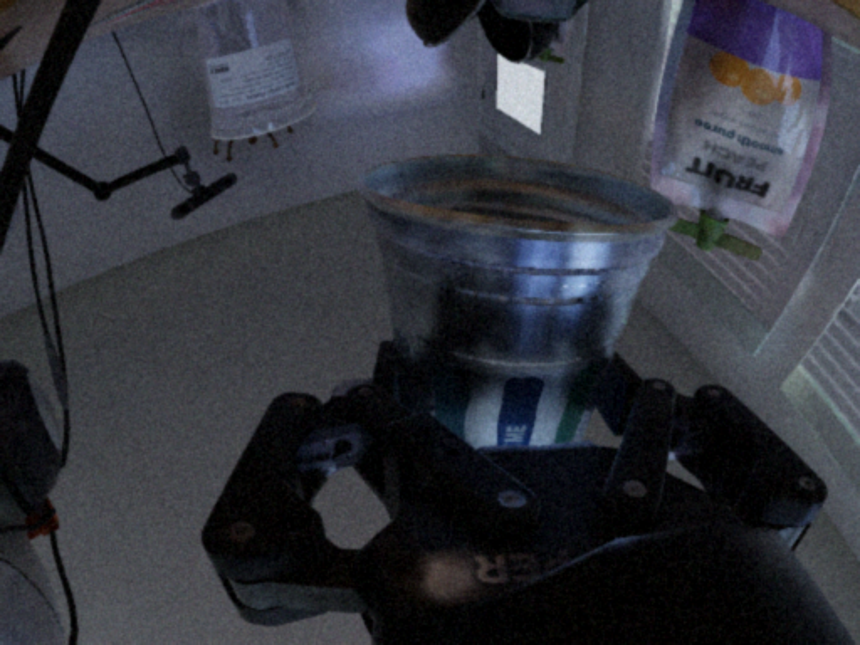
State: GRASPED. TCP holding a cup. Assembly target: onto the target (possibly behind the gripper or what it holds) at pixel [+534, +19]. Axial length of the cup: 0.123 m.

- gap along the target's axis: 47 mm
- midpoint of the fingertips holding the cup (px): (491, 354)
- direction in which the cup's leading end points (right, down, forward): [0.02, -0.86, -0.51]
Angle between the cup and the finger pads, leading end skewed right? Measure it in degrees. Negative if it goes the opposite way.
0.0
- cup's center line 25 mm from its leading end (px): (512, 253)
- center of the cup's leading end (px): (519, 177)
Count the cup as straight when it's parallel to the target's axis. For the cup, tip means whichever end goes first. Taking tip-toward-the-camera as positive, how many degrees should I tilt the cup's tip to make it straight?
16.4 degrees
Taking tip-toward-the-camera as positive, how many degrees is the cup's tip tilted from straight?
-16.4 degrees
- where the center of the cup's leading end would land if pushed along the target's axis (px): (528, 19)
